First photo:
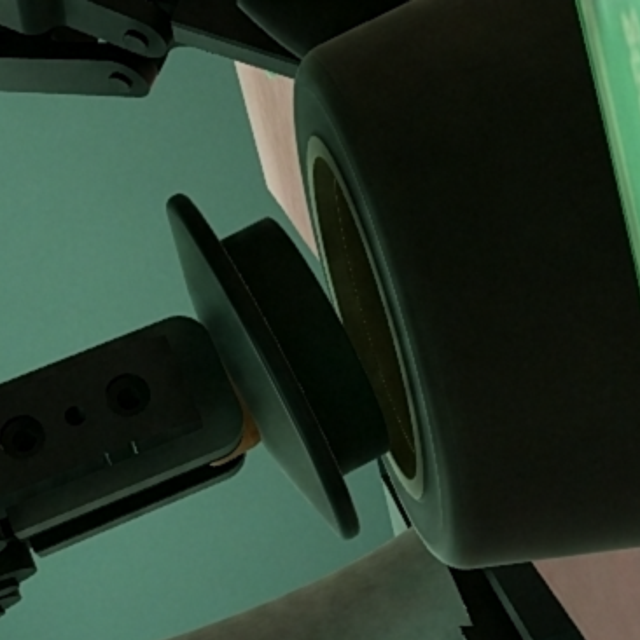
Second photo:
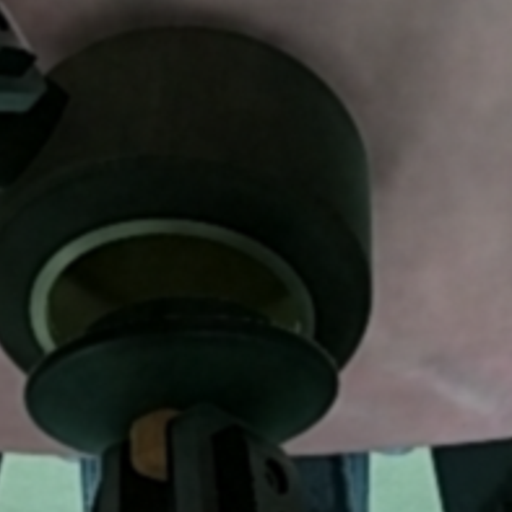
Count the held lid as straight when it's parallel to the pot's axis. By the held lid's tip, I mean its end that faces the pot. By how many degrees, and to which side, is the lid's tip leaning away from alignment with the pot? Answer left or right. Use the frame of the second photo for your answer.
7 degrees, left

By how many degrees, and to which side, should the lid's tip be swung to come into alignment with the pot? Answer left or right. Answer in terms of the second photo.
7 degrees, right

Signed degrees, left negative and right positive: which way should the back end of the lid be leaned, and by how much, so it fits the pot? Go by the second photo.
-7°

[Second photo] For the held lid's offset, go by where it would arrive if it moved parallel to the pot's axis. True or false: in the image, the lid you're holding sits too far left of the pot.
False

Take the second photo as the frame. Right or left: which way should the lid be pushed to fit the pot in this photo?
It should be pushed to the left.

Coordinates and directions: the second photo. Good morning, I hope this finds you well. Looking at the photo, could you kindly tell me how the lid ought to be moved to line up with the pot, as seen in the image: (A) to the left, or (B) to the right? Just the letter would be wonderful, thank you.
A

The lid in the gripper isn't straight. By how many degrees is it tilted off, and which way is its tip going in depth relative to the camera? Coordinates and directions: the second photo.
9°, tip toward the camera

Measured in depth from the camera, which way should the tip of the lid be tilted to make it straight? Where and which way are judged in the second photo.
Away from the camera
